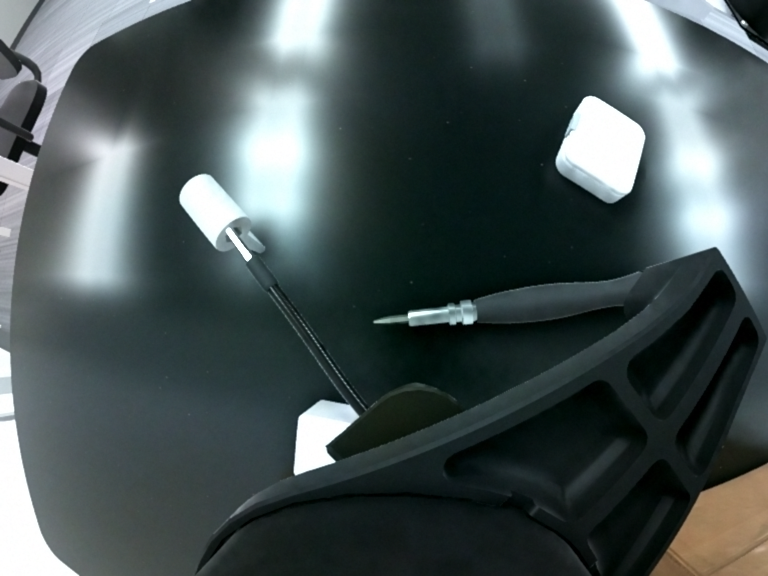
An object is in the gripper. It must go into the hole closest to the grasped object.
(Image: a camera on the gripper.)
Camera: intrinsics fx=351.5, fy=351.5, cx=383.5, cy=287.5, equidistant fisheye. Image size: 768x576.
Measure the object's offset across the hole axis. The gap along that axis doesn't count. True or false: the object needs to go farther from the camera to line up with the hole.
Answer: True
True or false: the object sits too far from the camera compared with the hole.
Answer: False
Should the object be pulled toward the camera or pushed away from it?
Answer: pushed
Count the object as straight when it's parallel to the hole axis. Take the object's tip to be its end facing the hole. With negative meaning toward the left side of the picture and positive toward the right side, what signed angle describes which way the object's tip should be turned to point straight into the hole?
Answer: -5°
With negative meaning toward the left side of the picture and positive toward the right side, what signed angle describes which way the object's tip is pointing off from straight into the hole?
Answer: +5°
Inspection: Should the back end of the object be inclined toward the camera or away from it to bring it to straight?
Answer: The back end should be inclined 2° away from the camera.
